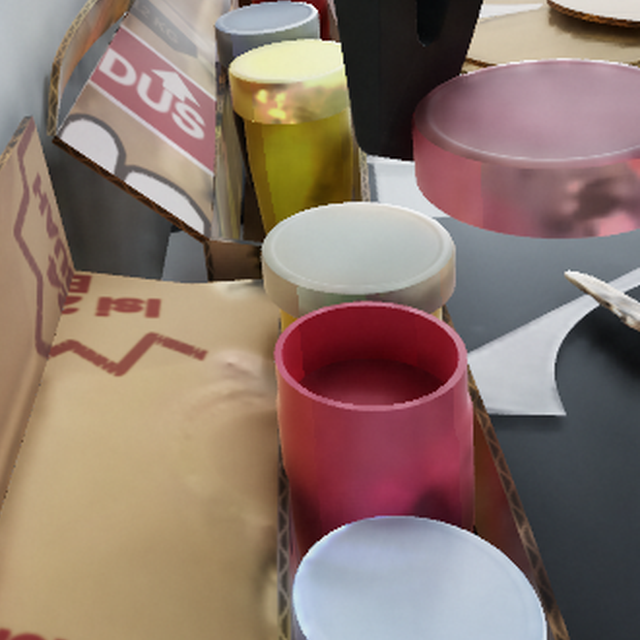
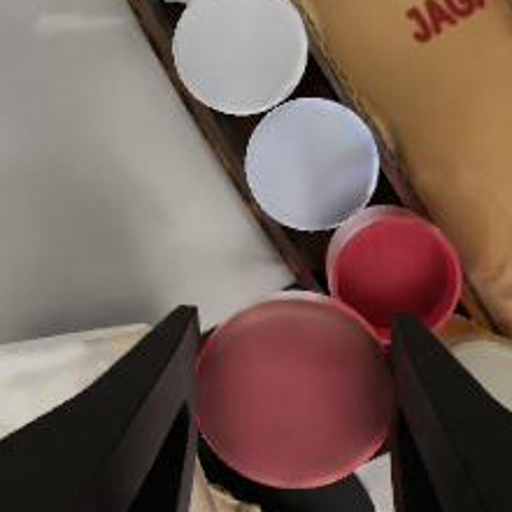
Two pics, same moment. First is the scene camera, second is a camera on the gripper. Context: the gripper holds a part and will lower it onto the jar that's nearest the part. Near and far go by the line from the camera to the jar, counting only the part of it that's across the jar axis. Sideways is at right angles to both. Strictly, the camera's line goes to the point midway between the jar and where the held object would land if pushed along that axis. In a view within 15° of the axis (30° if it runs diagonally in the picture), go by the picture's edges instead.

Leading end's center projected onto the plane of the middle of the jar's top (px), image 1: (547, 344)
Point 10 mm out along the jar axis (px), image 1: (363, 290)
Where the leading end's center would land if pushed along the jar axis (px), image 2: (297, 344)
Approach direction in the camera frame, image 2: [-0.03, 0.10, 0.99]
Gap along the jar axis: 0.0251 m
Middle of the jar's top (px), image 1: (367, 351)
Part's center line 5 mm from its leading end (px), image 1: (549, 136)
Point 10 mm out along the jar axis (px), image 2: (403, 291)
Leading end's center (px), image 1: (549, 173)
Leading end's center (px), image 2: (295, 382)

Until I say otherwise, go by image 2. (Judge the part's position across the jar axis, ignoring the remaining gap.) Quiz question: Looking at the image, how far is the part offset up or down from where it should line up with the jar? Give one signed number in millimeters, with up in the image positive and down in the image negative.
-12.1 mm
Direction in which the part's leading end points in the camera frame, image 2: [-0.03, 0.14, 0.99]
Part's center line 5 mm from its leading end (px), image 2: (294, 391)

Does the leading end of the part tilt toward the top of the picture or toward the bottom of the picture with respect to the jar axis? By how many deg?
Down, 2°
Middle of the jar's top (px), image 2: (397, 282)

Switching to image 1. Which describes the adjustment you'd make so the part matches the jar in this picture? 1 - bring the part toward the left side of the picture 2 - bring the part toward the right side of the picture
1
